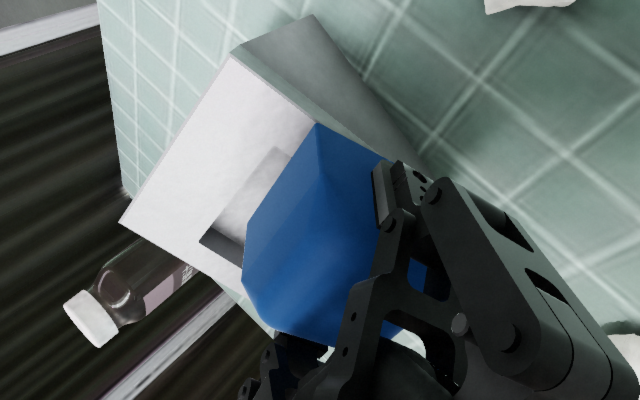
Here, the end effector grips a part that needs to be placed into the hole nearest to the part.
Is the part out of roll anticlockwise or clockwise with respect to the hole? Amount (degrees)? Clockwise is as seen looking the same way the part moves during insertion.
6° anticlockwise
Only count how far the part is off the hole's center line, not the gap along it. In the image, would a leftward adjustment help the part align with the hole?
Yes
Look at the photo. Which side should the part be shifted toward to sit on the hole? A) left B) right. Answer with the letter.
A
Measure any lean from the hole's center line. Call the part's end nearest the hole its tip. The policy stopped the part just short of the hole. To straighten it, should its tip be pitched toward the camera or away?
Its tip should be pitched away from the camera.
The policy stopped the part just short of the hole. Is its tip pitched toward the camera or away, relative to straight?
Its tip is pitched toward the camera.
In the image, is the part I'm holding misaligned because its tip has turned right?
No
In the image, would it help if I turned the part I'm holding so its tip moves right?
Yes
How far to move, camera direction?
24.0 mm away from the camera.
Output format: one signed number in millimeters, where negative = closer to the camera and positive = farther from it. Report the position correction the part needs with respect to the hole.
24.0
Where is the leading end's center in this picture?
[338, 204]
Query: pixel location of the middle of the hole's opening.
[289, 234]
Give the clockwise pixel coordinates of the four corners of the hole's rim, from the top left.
[273, 144], [385, 225], [303, 306], [197, 242]
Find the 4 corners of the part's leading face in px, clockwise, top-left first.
[316, 121], [434, 184], [354, 267], [245, 224]
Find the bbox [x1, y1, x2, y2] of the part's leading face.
[245, 121, 434, 267]
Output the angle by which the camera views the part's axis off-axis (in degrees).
40
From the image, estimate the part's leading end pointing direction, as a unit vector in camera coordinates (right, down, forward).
[-0.06, -0.63, 0.78]
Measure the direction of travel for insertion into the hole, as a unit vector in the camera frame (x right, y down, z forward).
[0.03, -0.47, 0.88]
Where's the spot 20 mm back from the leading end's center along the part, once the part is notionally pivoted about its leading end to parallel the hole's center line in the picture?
[338, 227]
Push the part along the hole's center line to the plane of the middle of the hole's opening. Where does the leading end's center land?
[338, 195]
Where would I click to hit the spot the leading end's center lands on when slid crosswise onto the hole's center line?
[288, 244]
